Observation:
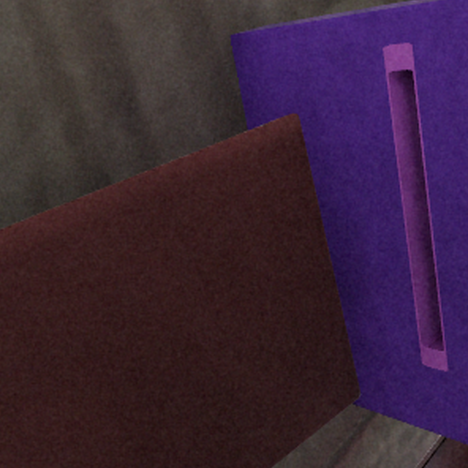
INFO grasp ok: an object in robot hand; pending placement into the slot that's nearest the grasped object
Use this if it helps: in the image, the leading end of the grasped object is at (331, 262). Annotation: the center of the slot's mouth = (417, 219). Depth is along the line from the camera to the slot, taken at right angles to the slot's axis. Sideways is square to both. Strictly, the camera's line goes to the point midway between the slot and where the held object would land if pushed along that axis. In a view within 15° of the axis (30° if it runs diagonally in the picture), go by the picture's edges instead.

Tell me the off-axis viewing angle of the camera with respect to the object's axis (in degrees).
49

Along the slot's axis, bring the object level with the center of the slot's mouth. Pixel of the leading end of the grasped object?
(413, 213)

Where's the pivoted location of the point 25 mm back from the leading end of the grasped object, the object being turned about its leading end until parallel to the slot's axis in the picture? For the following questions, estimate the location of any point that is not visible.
(252, 310)

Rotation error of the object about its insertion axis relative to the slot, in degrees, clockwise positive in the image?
-2

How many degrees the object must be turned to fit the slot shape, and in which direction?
2° clockwise

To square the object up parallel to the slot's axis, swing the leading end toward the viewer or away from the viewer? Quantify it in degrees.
2° away

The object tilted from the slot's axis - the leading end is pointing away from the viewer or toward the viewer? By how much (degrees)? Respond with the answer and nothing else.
2° toward

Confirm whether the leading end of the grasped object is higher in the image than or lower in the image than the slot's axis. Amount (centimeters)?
0.17 cm higher

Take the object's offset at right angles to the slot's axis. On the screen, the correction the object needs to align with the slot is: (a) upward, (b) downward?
(b) downward

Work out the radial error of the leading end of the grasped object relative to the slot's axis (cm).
0.17
